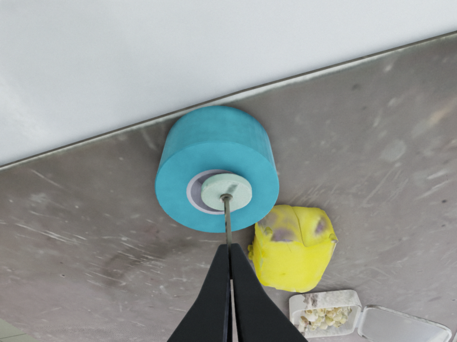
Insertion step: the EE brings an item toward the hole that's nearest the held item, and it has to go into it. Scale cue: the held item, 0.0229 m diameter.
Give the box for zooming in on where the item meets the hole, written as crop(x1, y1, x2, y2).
crop(150, 140, 290, 280)
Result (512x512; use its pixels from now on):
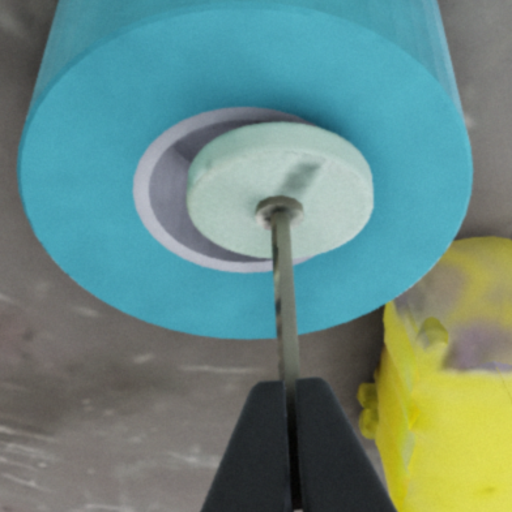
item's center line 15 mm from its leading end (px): [279, 281]
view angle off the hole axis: 43°
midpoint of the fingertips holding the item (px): [292, 418]
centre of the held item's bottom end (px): [279, 178]
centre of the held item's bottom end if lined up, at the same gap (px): [245, 210]
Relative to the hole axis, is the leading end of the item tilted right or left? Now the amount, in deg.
1° right
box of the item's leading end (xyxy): [188, 119, 371, 230]
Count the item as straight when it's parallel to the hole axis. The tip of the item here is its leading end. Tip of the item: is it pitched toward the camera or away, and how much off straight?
Toward, 11°
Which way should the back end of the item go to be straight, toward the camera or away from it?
Toward the camera, by 11°.
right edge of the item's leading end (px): [372, 179]
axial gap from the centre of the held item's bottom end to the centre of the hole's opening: 2.8 mm
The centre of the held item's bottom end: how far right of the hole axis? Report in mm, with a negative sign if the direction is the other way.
4.3
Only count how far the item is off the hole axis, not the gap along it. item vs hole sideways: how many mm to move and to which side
4.3 mm, left
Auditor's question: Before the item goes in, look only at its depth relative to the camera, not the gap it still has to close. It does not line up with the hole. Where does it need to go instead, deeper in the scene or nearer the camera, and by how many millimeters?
Deeper in the scene, 5.4 mm
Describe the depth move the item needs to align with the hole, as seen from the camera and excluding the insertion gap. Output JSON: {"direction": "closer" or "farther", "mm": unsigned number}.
{"direction": "farther", "mm": 5.4}
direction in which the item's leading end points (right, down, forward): [0.00, -0.76, 0.65]
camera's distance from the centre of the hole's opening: 14.1 cm
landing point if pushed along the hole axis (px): [279, 163]
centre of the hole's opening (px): [246, 195]
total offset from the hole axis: 6.9 mm
